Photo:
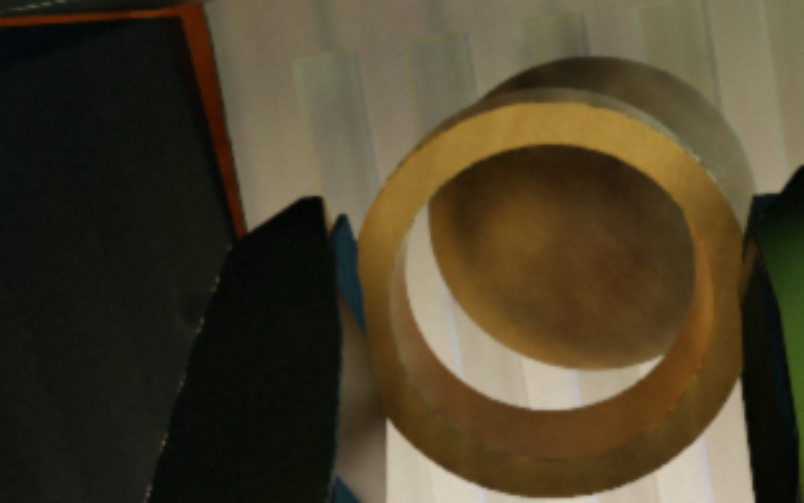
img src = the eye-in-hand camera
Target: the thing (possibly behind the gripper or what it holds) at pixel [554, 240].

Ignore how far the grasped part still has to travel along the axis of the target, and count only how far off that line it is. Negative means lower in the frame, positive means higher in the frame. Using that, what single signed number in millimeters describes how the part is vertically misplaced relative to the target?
-2.5 mm

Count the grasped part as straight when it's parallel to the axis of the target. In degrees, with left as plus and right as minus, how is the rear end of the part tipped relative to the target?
-13°

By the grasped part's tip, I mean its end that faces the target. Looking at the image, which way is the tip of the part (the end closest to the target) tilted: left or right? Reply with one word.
left

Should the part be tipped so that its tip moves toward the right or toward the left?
Its tip should move toward the right.
